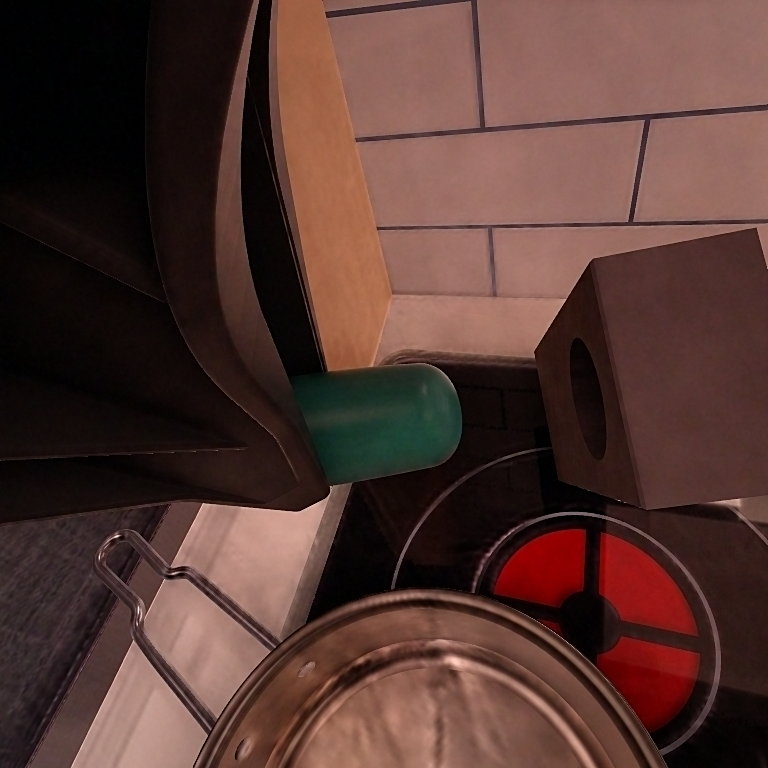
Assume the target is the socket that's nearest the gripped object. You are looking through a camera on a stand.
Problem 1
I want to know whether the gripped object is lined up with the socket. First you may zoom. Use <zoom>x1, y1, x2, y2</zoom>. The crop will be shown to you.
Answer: <zoom>230, 160, 660, 590</zoom>
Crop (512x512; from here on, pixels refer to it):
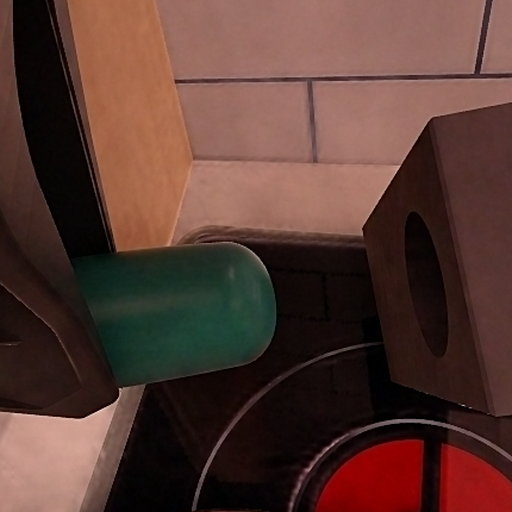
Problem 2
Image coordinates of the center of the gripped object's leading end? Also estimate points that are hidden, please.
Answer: (274, 296)
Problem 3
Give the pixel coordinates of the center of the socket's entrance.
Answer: (424, 284)
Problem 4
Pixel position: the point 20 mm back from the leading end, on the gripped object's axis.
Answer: (167, 313)
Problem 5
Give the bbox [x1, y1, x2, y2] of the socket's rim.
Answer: [404, 211, 448, 358]
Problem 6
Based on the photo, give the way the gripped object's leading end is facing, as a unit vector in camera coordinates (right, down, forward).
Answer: [0.97, -0.16, -0.20]
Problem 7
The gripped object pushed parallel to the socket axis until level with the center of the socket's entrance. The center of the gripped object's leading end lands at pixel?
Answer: (422, 273)
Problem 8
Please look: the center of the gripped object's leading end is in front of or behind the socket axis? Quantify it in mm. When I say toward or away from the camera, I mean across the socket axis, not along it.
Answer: 0.1 mm in front
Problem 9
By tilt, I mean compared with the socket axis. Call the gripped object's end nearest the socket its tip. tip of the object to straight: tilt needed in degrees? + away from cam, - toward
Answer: +3°
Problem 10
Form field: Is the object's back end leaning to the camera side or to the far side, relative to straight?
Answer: The back end leans 3° to the far side.
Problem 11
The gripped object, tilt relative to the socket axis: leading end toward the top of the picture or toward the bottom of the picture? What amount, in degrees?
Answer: 0°
